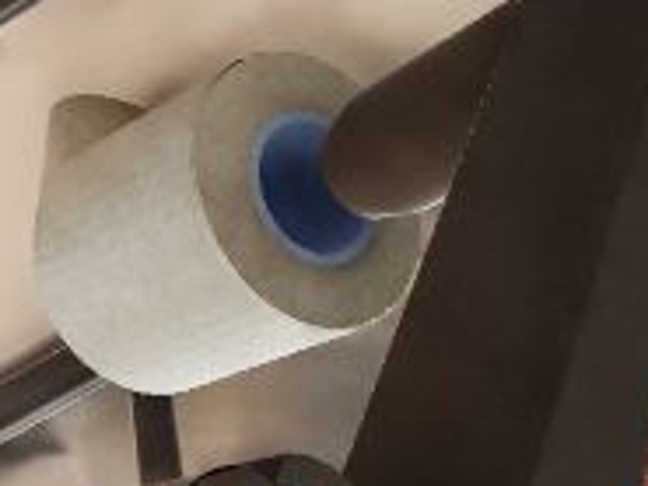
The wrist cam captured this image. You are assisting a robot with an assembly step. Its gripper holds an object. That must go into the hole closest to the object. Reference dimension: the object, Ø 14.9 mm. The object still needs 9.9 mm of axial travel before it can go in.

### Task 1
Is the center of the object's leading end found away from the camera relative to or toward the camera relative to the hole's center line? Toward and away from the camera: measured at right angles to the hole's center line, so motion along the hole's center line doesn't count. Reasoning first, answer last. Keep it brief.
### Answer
Leading end at (355, 171), hole at (314, 186)
Gap along the axis ≈ 9.9 mm
Pushed straight in, it lands at (301, 196)
Its miss has a component of 15.4 px toward the camera
Scale that way ≈ 6.08 px/mm
Offset = 15.4 / 6.08 = 2.5 mm
Final answer: toward

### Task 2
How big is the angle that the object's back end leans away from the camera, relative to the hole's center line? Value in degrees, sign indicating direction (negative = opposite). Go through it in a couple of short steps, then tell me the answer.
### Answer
If it were straight, the object would be seen about 46° from end-on
It's seen about 45° from end-on
Its back end leans 46 - 45 = 1° toward the camera, so its leading end points away from the camera
Final answer: -1

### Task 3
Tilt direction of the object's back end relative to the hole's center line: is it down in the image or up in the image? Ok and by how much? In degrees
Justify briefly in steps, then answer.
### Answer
Leading end at (355, 171)
20 mm back along its center line: (472, 105)
If it were straight, that would be at (479, 114)
The difference has a component of 10.7 px up in the image
At about 9.51 px/mm, that's 10.7 / 9.51 = 1.1 mm
Its back end leans asin(1.1 / 20) = 3° that way, so its leading end points down in the image
Final answer: 3° up
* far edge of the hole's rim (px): (359, 166)
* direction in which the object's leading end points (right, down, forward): [-0.60, 0.36, 0.71]
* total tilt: 3°
